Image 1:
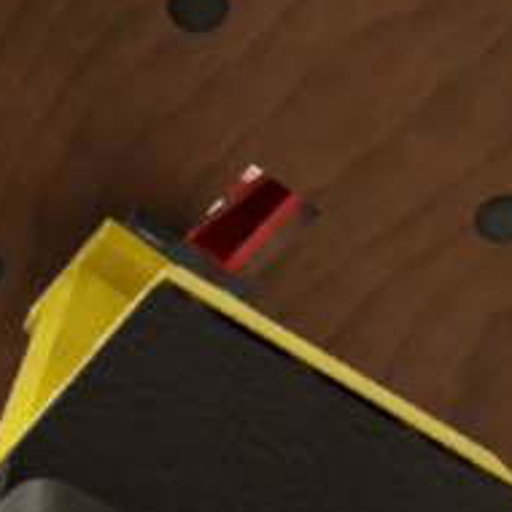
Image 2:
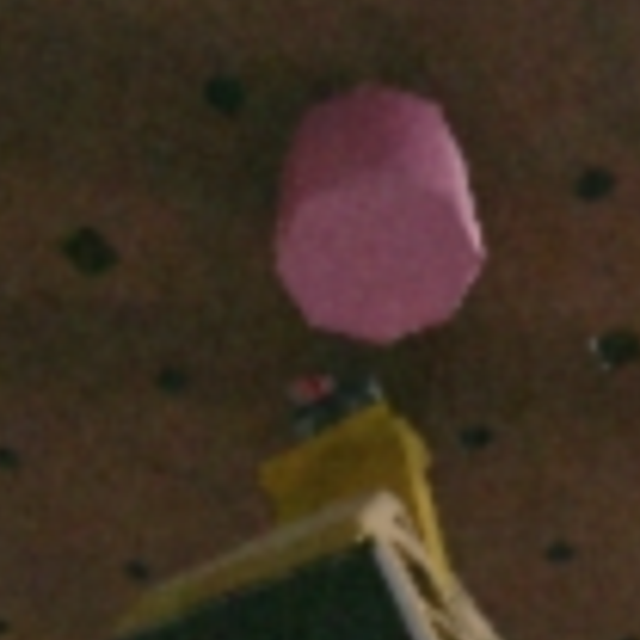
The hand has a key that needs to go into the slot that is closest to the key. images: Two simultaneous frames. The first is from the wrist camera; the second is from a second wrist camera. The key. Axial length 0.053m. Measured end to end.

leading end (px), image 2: (334, 397)
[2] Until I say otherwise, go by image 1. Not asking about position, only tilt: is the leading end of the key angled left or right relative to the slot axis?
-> right
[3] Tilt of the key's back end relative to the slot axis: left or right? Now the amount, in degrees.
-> 5° left
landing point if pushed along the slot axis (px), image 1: (185, 247)
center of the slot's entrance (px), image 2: (328, 409)
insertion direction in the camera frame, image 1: [0.08, -0.66, 0.75]
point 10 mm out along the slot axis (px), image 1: (231, 299)
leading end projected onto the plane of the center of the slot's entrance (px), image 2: (335, 389)
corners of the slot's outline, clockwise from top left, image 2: (280, 386), (323, 368), (374, 431), (334, 447)
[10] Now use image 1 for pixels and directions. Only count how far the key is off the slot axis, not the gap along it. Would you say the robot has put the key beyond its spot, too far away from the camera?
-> Yes
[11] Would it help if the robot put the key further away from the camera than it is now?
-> No
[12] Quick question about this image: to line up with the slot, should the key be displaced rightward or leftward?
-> It should be displaced rightward.
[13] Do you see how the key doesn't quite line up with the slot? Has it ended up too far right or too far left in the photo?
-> It's ended up too far left.
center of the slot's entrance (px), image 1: (233, 242)
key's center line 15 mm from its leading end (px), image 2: (343, 457)
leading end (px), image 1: (185, 259)
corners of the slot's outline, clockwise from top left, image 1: (254, 164), (320, 208), (215, 316), (150, 275)
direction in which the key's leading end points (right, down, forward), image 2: [-0.14, -0.58, 0.80]
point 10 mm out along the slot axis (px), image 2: (326, 449)
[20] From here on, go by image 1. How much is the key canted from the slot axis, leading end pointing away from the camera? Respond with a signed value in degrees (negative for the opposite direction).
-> 6
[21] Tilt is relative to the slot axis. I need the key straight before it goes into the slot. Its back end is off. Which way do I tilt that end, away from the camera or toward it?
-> Away from the camera.
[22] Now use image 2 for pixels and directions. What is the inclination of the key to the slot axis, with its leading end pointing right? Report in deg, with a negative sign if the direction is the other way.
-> -7
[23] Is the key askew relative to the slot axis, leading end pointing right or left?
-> left
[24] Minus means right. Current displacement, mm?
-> -1.0 mm
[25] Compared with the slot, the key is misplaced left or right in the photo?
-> Right
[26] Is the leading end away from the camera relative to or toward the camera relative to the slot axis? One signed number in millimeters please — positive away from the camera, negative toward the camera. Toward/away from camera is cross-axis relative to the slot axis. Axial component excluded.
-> -5.1
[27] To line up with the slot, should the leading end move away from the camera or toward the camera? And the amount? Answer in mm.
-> 5.1 mm away
